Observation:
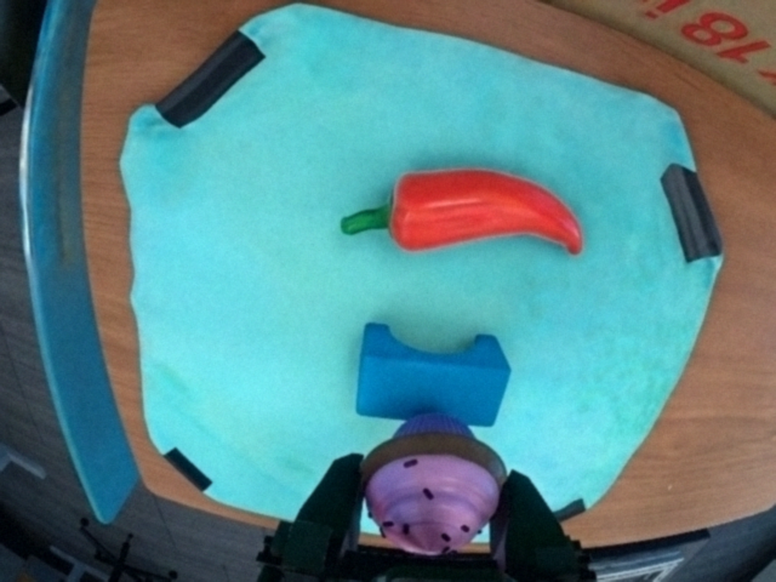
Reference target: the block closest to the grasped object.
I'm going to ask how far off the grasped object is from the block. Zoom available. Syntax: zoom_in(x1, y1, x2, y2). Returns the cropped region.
zoom_in(250, 242, 590, 582)
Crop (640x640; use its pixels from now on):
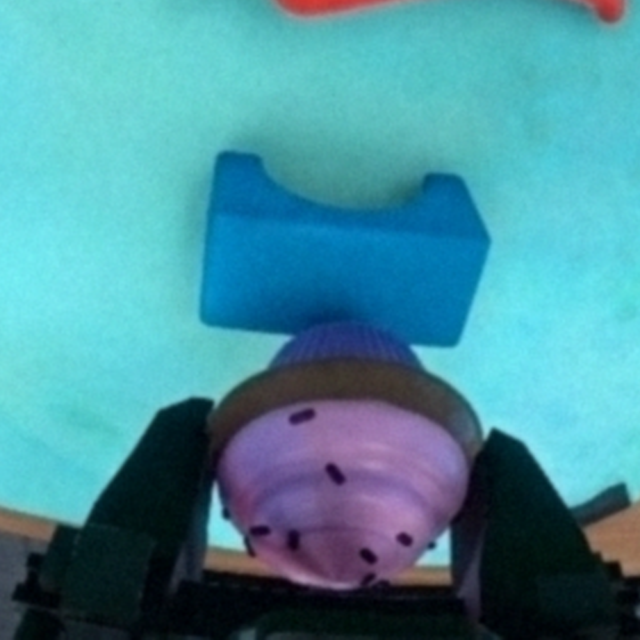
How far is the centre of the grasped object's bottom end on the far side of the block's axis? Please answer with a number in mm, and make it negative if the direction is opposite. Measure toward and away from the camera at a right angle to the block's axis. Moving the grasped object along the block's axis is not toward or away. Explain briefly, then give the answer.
Leading end at (345, 373), block at (345, 290)
Gap along the axis ≈ 9.7 mm
Pushed straight on, it lands at (343, 342)
Its miss has a component of 52.2 px farther from the camera
Scale that way ≈ 3.55 px/mm
Offset = 52.2 / 3.55 = 14.7 mm
Answer: +14.7
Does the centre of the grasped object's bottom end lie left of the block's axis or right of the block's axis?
left
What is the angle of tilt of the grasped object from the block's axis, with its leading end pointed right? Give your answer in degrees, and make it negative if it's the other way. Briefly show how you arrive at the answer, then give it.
Leading end at (345, 373)
50 mm back along its center line: (338, 579)
If it were straight, that would be at (361, 578)
The difference has a component of 23.3 px left
At about 6.26 px/mm, that's 23.3 / 6.26 = 3.7 mm
Its back end leans asin(3.7 / 50) = 4° that way, so its leading end points right
Answer: +4
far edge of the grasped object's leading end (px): (350, 422)
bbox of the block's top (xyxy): [202, 215, 494, 351]
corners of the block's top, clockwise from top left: (212, 215), (494, 241), (458, 351), (202, 330)
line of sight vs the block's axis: 38°
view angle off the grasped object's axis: 44°
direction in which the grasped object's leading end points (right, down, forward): [0.11, -0.38, 0.92]
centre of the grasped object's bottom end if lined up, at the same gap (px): (348, 319)
